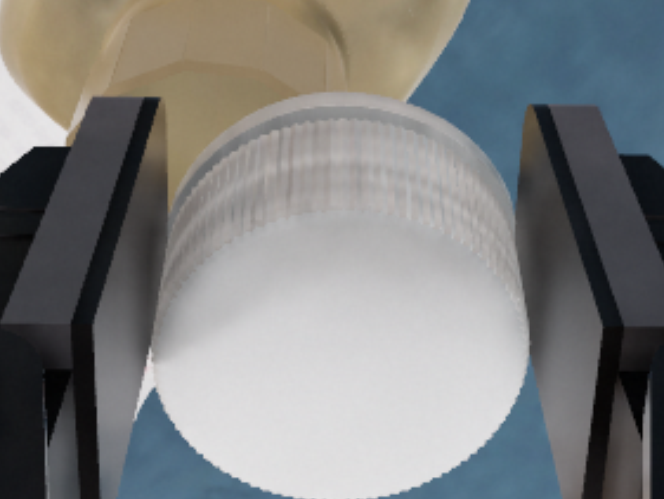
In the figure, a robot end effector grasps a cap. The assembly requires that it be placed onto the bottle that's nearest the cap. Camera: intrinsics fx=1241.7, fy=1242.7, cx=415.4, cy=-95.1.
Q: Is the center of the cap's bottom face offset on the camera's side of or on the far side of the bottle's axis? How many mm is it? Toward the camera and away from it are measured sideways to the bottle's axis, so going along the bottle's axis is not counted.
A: far side, 2.4 mm
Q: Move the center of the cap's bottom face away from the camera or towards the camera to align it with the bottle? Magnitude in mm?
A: towards, 2.4 mm
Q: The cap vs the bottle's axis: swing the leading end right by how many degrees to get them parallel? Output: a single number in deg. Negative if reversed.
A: 0
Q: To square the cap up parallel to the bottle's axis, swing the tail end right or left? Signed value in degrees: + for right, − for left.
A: 0
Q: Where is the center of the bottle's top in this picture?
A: (207, 186)
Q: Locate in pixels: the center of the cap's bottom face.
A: (341, 242)
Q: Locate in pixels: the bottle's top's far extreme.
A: (200, 301)
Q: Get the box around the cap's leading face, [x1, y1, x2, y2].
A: [165, 90, 513, 379]
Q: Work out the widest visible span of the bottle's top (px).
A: 291 px
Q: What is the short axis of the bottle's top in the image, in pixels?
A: 239 px
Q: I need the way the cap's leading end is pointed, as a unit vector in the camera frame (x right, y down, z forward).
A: [-0.06, -0.37, 0.93]
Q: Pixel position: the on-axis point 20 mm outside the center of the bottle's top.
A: (186, 311)
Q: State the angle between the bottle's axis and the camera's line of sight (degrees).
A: 36°
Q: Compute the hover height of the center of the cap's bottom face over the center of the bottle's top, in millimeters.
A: 5.4 mm
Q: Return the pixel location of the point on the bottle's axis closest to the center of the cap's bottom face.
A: (202, 216)
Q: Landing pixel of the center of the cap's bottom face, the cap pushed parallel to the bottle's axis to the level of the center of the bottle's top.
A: (341, 211)
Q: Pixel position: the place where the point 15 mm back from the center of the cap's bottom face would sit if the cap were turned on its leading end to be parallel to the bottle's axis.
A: (341, 341)
